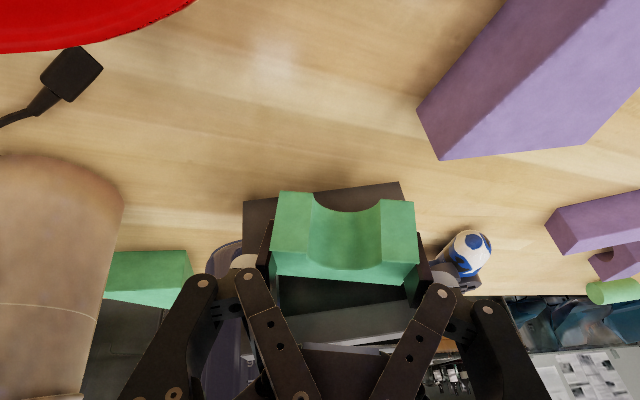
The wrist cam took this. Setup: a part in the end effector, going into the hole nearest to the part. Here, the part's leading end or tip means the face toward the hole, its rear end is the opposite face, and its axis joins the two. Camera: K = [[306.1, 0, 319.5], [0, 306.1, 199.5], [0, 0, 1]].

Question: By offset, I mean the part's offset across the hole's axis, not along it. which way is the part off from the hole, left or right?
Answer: left
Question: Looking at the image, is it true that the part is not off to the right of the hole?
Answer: Yes
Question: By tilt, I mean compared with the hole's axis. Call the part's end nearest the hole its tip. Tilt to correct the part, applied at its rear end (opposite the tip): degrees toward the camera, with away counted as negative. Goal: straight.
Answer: -2°
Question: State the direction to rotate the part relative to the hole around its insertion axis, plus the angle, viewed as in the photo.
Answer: counterclockwise, 12°
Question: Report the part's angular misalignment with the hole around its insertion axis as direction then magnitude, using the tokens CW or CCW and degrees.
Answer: CW 12
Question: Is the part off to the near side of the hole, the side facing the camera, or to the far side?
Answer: far
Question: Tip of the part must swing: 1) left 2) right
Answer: 2
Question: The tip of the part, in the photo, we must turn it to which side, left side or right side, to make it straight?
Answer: right
